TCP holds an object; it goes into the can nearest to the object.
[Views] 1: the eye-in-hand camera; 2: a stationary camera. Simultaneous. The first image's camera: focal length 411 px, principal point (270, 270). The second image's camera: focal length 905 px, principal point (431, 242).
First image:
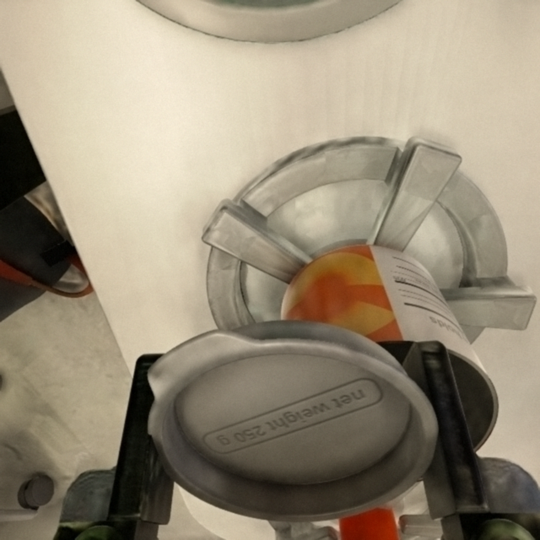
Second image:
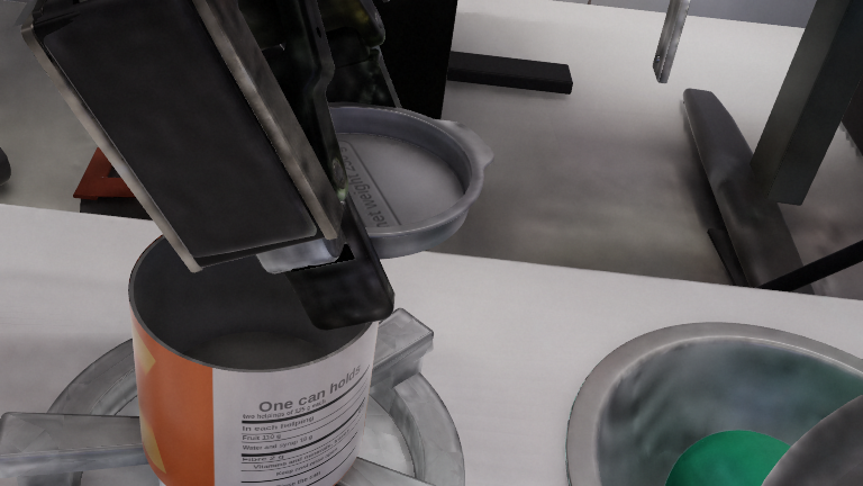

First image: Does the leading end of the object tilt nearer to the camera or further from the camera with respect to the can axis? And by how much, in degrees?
nearer, 1.7 deg

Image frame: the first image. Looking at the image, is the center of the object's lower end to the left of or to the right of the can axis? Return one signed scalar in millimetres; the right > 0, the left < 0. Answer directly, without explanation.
-25

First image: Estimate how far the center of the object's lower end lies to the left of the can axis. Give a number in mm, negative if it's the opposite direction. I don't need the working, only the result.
+25

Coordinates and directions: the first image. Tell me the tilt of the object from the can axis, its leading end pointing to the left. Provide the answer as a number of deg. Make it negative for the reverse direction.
-0.6

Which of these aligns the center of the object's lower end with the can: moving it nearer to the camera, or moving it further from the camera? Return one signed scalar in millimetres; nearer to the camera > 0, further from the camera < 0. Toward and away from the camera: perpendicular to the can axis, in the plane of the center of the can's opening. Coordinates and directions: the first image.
-24

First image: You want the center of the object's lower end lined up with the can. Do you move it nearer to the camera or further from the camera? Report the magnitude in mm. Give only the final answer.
further, 24 mm
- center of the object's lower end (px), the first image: (290, 414)
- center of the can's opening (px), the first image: (385, 422)
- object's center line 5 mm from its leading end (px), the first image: (290, 431)
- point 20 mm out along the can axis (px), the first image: (400, 486)
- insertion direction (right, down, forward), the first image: [0.04, -0.51, 0.86]
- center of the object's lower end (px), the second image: (360, 191)
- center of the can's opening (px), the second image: (258, 283)
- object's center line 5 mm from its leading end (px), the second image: (361, 175)
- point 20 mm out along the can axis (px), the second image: (260, 221)
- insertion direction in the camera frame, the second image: [-0.13, 0.78, 0.61]
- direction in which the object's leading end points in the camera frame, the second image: [-0.10, 0.79, 0.60]
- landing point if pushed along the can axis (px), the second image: (356, 232)
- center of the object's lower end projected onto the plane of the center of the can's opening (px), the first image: (290, 372)
